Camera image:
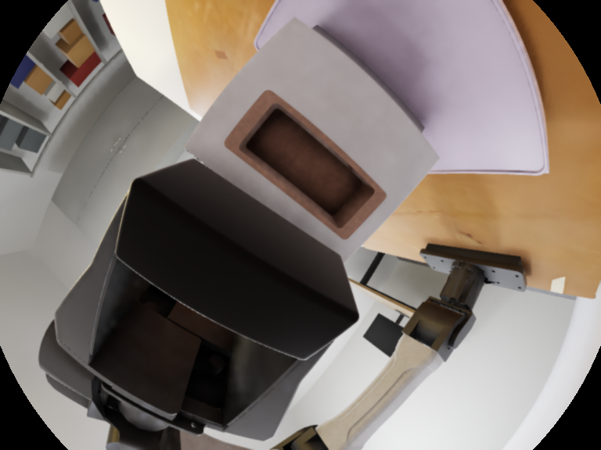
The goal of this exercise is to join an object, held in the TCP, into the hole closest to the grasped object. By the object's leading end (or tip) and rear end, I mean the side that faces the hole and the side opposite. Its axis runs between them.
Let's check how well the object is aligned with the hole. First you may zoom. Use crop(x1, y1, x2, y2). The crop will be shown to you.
crop(70, 70, 410, 410)
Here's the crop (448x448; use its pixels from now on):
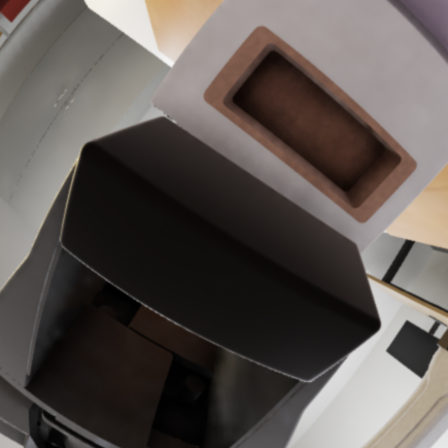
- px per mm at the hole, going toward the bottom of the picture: 3.4
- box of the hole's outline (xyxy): [220, 40, 403, 210]
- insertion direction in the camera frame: [-0.06, -0.38, 0.92]
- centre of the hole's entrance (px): (316, 129)
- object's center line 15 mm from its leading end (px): (223, 255)
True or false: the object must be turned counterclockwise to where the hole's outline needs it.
False
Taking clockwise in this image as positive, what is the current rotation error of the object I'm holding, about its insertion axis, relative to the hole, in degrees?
-4.2°
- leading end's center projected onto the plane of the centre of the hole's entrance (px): (252, 178)
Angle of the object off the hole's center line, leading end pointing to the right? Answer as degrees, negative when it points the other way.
+2.9
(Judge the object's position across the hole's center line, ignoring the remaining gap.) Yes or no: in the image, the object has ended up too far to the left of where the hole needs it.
Yes
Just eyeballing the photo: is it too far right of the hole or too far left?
It's too far left.
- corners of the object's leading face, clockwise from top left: (162, 112), (359, 243), (306, 298), (127, 187)
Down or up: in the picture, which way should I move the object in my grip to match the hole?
up
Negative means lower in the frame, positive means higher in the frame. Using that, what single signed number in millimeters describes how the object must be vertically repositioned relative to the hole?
+14 mm
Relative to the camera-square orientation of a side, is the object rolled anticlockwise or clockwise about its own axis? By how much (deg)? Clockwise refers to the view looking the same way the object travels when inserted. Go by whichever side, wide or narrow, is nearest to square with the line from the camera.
10.4 degrees clockwise
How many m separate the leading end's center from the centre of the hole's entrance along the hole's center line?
Can't tell exactly when looking along the axis: roughly 0.022 to 0.033 m. A side view would help.
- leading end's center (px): (239, 216)
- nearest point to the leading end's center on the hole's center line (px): (331, 147)
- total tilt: 3.2 degrees
